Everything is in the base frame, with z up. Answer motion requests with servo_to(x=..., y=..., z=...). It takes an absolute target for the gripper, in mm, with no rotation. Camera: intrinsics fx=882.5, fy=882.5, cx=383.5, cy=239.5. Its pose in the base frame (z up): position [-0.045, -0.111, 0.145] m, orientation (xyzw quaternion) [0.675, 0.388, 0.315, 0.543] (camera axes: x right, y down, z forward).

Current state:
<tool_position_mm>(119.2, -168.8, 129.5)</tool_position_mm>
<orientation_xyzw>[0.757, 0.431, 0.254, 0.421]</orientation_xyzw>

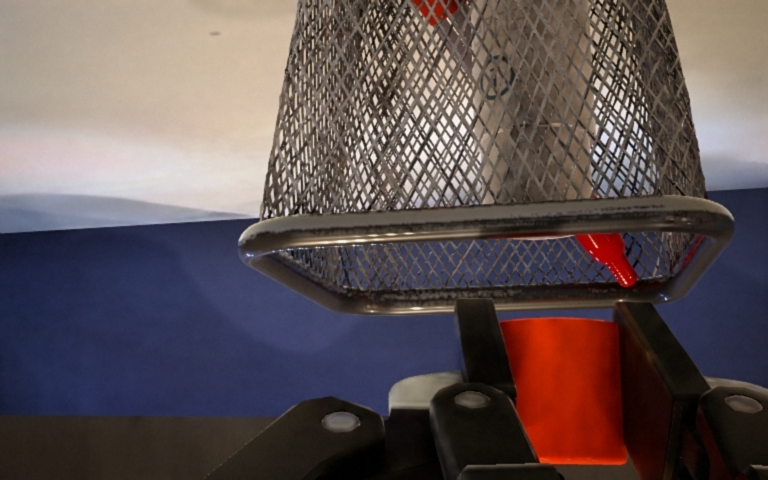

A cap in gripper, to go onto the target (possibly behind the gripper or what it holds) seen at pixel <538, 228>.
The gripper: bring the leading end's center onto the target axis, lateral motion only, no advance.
servo_to(x=134.7, y=-175.6, z=129.5)
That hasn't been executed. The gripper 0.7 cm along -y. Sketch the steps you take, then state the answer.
Now at (119.2, -168.8, 129.5)
Move by (0.0, -7.0, 0.0)
x: 119.2 + 0.0 = 119.2
y: -168.8 - 7.0 = -175.8
z: 129.5 + 0.0 = 129.5
So: servo_to(x=119.2, y=-175.8, z=129.5)
